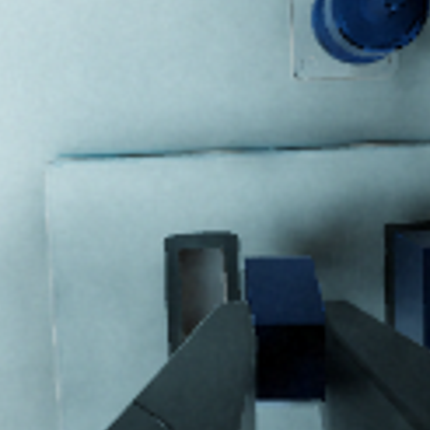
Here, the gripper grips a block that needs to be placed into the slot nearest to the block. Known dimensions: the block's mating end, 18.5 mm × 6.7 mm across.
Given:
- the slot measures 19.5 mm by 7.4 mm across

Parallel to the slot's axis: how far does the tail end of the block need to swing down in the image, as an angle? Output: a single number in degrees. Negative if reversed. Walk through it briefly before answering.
Leading end at (271, 314)
20 mm back along its center line: (285, 349)
If it were straight, that would be at (287, 350)
The difference has a component of 0.3 px up in the image
At about 7.51 px/mm, that's 0.3 / 7.51 = 0.0 mm
Its tail end leans asin(0.0 / 20) = 0° that way
=> 0
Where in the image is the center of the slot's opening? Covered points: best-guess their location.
(204, 307)
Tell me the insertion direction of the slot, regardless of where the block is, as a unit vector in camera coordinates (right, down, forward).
[-0.01, -0.10, 0.99]
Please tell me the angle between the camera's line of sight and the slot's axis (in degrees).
13
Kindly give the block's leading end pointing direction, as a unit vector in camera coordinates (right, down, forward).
[0.01, -0.10, 1.00]
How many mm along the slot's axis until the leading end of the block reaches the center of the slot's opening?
Can't tell exactly from nearly end-on: about 5 to 19 mm. A side view would help.
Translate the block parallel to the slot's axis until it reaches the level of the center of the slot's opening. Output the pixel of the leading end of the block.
(266, 305)
